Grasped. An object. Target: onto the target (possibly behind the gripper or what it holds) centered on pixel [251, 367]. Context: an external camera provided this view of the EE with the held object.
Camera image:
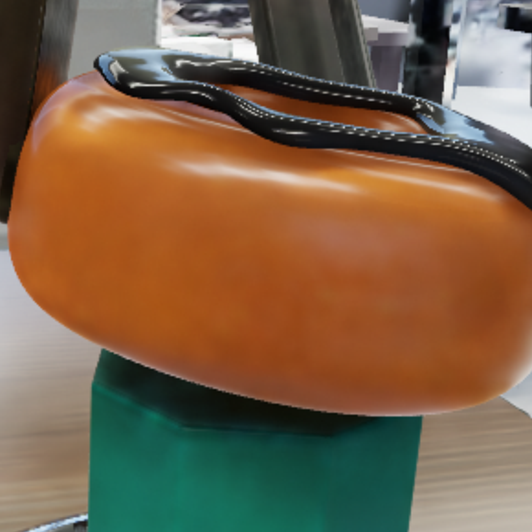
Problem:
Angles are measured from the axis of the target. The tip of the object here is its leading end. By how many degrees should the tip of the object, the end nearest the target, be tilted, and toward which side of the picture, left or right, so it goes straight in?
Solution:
8° to the right
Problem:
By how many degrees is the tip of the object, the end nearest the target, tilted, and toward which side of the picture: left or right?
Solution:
8° to the left
